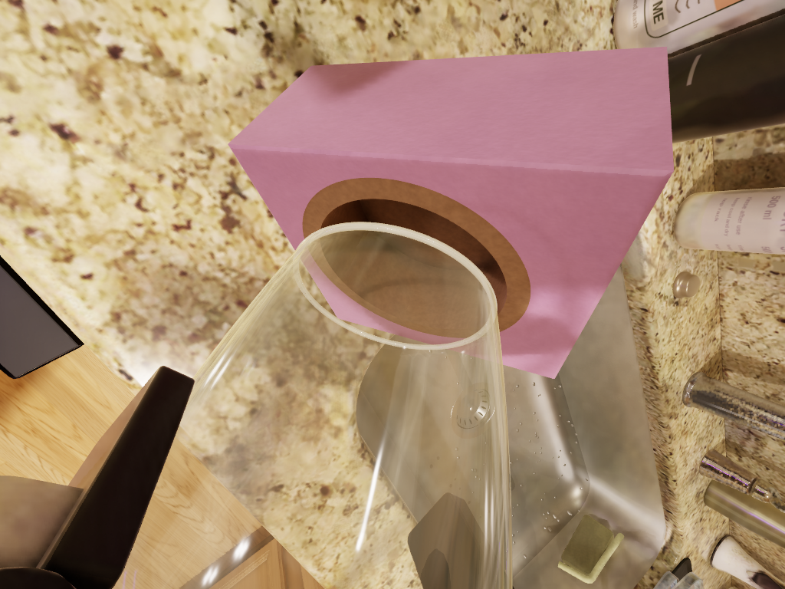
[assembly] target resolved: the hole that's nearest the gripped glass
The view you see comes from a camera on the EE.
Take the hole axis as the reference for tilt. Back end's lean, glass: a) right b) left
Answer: a
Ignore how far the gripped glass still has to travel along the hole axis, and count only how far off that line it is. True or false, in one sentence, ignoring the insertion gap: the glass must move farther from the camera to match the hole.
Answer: True, it must move farther from the camera.
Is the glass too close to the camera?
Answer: Yes.
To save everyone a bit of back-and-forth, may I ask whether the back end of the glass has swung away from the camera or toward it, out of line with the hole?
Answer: Toward
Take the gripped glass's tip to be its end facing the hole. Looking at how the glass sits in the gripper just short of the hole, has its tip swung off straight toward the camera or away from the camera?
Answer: Its tip has swung 4° away from the camera.
